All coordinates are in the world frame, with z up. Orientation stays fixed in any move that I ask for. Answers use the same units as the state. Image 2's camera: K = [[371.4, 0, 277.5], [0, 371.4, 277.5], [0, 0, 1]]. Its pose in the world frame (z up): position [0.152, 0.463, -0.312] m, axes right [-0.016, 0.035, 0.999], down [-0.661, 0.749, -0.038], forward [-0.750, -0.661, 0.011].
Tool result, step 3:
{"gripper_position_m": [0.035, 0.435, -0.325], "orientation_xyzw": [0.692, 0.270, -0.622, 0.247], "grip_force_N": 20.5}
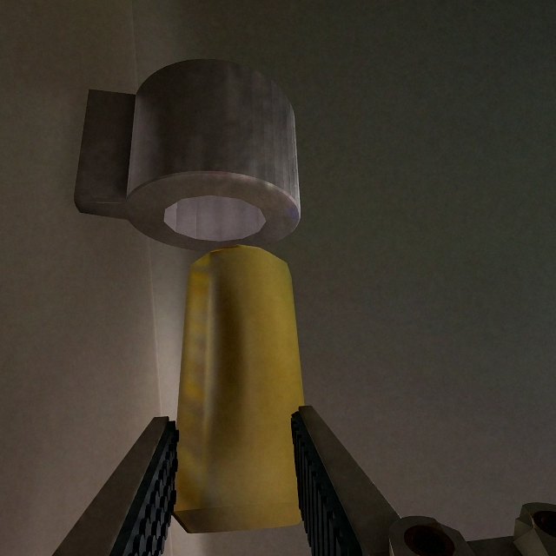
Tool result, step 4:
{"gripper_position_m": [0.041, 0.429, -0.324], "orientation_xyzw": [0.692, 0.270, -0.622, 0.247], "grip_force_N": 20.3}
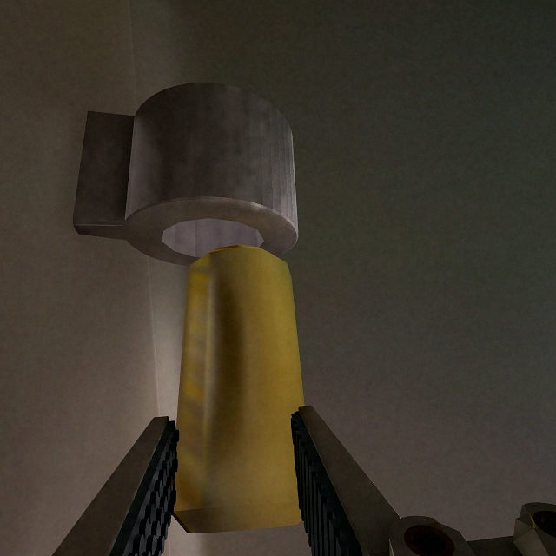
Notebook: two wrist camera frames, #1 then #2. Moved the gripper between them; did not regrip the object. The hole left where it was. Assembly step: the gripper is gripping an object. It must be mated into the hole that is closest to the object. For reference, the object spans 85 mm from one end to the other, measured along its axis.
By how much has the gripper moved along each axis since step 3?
[0.006, -0.006, 0.001]
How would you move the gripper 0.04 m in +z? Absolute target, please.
[0.041, 0.429, -0.284]
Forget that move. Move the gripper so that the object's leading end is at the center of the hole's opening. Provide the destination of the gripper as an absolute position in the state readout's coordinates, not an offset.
[0.045, 0.417, -0.335]
